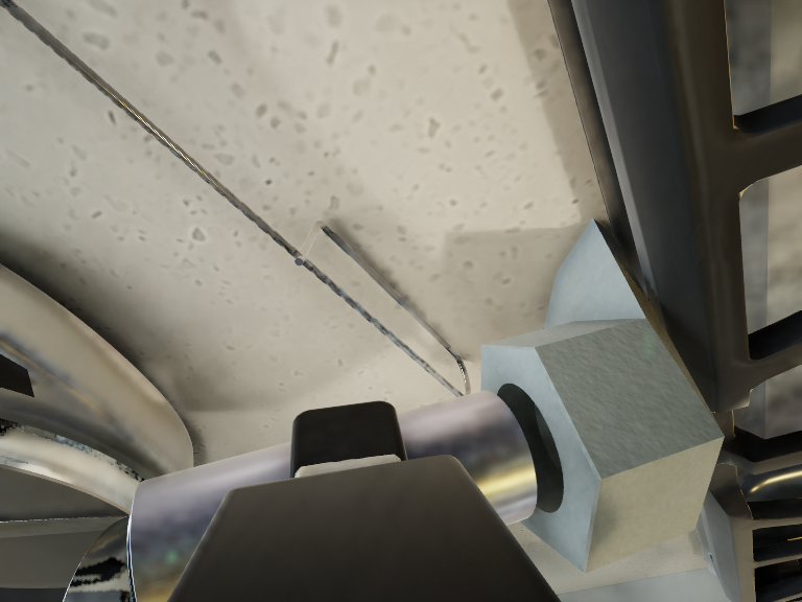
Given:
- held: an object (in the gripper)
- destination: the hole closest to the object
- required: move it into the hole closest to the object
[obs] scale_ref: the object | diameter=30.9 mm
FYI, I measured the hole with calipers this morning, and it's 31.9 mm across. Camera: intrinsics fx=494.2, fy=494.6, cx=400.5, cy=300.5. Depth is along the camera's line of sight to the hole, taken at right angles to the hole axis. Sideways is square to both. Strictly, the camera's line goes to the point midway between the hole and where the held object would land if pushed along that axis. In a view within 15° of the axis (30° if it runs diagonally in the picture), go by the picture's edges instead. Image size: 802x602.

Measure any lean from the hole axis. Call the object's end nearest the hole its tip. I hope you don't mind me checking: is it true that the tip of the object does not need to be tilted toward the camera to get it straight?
No
